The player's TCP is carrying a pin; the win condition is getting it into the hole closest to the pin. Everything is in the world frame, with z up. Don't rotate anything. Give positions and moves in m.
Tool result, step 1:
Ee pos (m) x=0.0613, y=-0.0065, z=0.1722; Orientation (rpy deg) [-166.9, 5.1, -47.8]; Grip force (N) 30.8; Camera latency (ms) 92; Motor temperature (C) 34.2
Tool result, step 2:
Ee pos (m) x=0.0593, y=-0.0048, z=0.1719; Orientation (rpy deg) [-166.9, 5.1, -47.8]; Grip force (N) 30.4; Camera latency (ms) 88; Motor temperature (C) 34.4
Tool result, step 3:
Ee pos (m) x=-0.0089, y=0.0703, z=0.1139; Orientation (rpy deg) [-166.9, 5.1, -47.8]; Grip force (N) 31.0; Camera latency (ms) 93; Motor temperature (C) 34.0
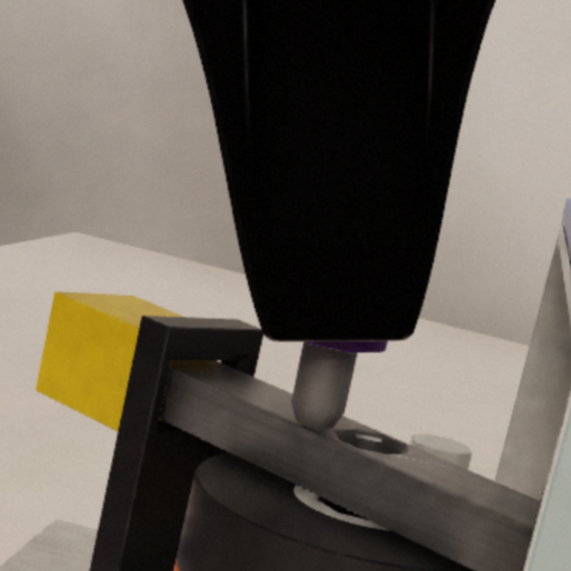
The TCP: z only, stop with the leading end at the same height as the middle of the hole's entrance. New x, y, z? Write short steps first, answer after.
Now at x=-0.0089, y=0.0703, z=0.1139
Move by x=0.0000, y=0.0000, z=-0.0009
x: -0.0089 + 0.0000 = -0.0089
y: 0.0703 + 0.0000 = 0.0703
z: 0.1139 - 0.0009 = 0.1130
Answer: x=-0.0089, y=0.0703, z=0.1130
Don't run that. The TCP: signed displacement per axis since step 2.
x=-0.0682, y=0.0751, z=-0.0580
